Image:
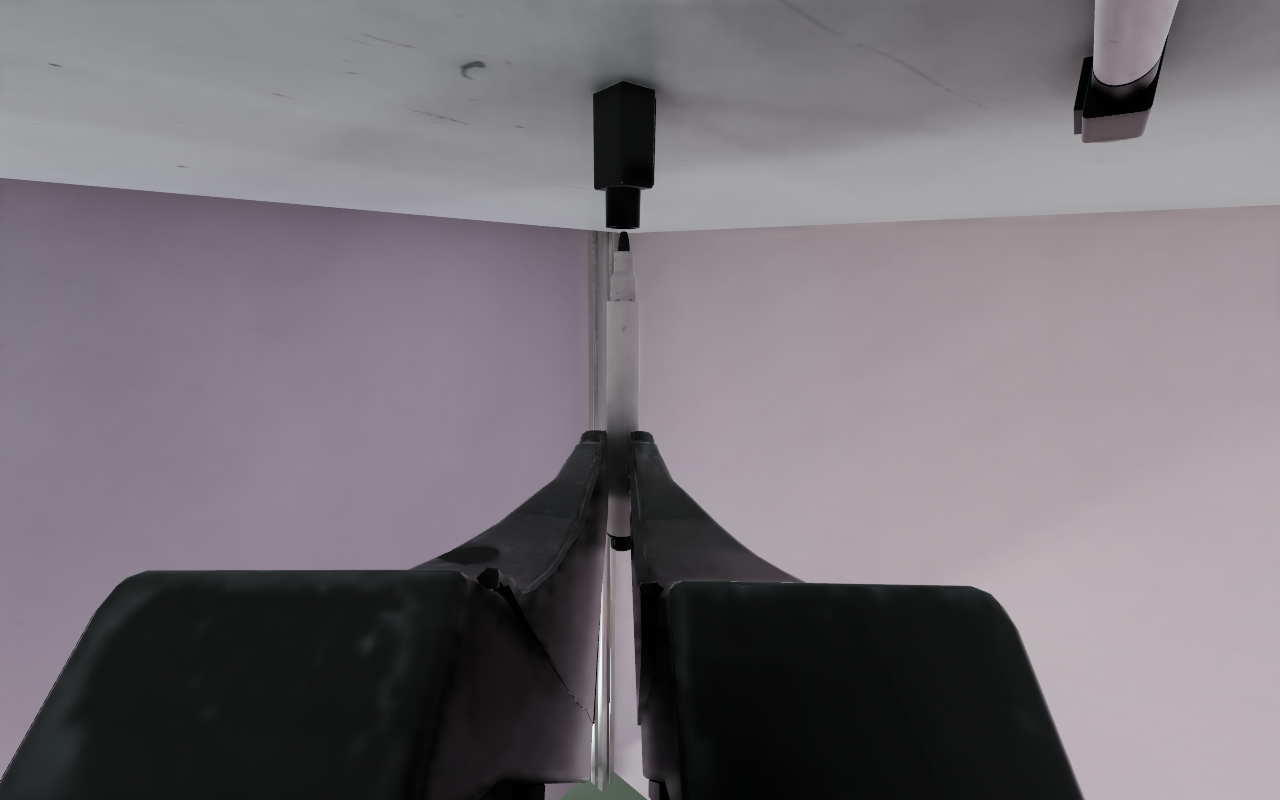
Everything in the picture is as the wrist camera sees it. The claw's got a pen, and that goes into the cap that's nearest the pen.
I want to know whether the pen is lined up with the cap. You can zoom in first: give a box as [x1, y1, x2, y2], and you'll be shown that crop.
[550, 200, 700, 350]
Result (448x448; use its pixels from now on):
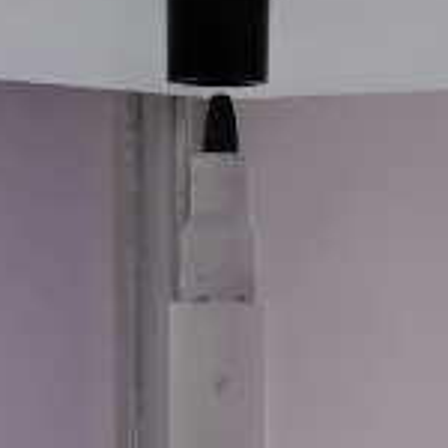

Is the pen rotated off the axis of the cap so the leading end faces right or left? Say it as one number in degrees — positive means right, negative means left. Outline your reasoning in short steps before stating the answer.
Leading end at (220, 94)
20 mm back along its center line: (219, 322)
If it were straight, that would be at (219, 321)
The difference has a component of 0.2 px left
At about 10.91 px/mm, that's 0.2 / 10.91 = 0.0 mm
Its rear end leans asin(0.0 / 20) = 0° that way
Answer: 0

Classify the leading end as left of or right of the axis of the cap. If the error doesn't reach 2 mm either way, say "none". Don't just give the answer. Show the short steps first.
Leading end at (220, 94), cap at (217, 83)
Gap along the axis ≈ 1.2 mm
Pushed straight in, it lands at (221, 80)
Its miss has a component of 3.6 px right
Scale that way ≈ 11.14 px/mm
Offset = 3.6 / 11.14 = 0.3 mm
Answer: none

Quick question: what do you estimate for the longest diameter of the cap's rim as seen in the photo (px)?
81 px

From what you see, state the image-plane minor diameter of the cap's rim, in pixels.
6 px

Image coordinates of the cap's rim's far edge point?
(217, 86)

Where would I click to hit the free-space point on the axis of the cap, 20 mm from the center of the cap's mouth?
(216, 307)

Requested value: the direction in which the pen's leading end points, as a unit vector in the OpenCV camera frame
[0.01, -0.99, -0.16]
